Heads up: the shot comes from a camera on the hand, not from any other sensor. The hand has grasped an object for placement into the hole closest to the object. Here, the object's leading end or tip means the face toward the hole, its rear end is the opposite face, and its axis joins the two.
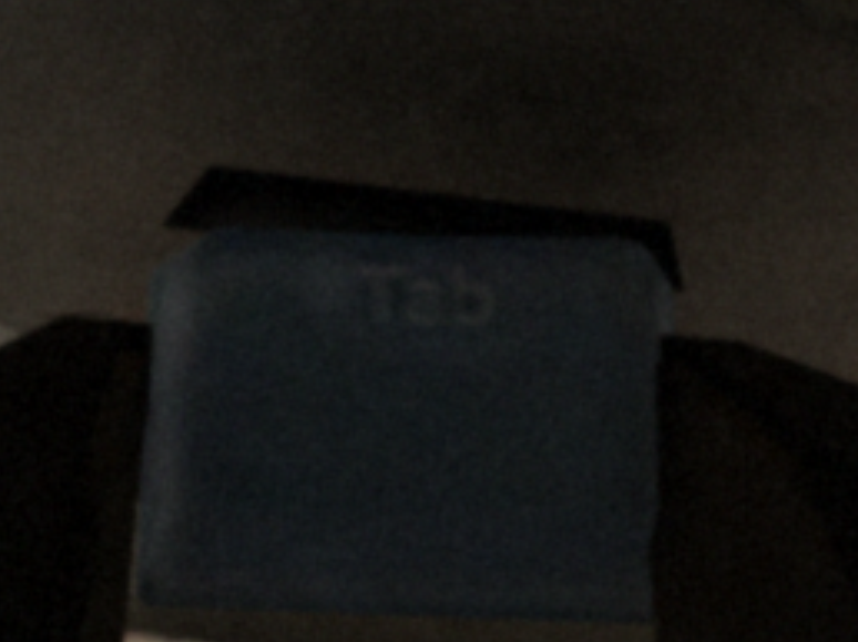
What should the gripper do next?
Tilt the object's rear end 6 degrees left, pivoting on its leading end. Shift the object 6.5 mm away from the camera. Then slide it straight in.
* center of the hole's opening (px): (428, 227)
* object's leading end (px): (417, 245)
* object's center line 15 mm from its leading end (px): (418, 536)
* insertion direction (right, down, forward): [0.14, -0.93, 0.34]
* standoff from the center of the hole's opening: 3.2 mm
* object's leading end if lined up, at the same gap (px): (422, 283)
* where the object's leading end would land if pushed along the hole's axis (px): (423, 186)
